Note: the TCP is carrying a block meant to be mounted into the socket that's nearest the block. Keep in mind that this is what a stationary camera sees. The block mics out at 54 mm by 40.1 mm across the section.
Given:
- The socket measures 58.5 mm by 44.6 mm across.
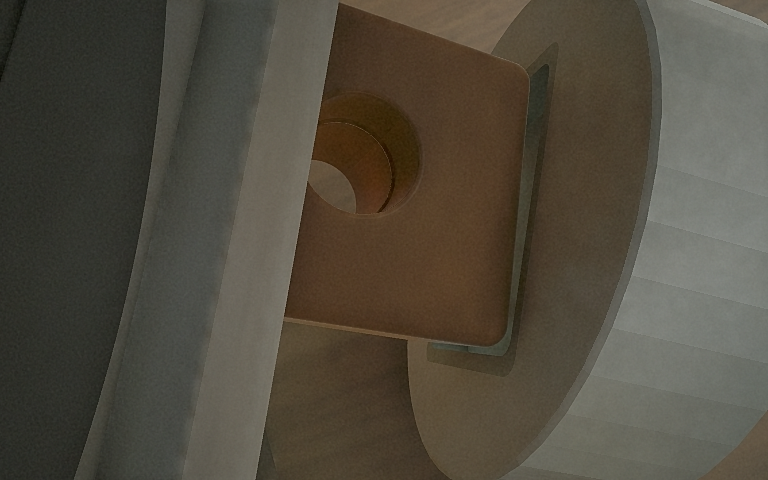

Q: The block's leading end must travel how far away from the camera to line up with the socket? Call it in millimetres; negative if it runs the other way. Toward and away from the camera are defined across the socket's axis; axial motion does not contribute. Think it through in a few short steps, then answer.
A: Leading end at (472, 219), socket at (482, 221)
Gap along the axis ≈ 4.3 mm
Pushed straight in, it lands at (490, 224)
Its miss has a component of 7.8 px nearer to the camera
Scale that way ≈ 1.61 px/mm
Offset = 7.8 / 1.61 = 4.8 mm
Answer: +4.8

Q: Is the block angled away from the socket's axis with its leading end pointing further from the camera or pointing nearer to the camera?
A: further

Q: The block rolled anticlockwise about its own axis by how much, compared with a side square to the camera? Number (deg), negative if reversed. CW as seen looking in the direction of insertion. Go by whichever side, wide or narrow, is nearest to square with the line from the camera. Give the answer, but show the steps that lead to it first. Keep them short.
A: Across its leading end, its midline runs from (458, 340) to (484, 108)
Square to the camera, that would run from (443, 334) to (501, 100)
So it's rolled about 17° anticlockwise
Answer: +17

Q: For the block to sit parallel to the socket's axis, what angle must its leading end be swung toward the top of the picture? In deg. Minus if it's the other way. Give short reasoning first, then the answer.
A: Leading end at (472, 219)
30 mm back along its center line: (338, 188)
If it were straight, that would be at (336, 184)
The difference has a component of 2.9 px toward the bottom of the picture
At about 4.97 px/mm, that's 2.9 / 4.97 = 0.6 mm
Its back end leans asin(0.6 / 30) = 1° that way, so its leading end points toward the top of the picture
Answer: -1
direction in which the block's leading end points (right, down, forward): [0.93, 0.20, 0.30]
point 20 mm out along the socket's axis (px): (398, 200)
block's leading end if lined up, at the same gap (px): (465, 217)
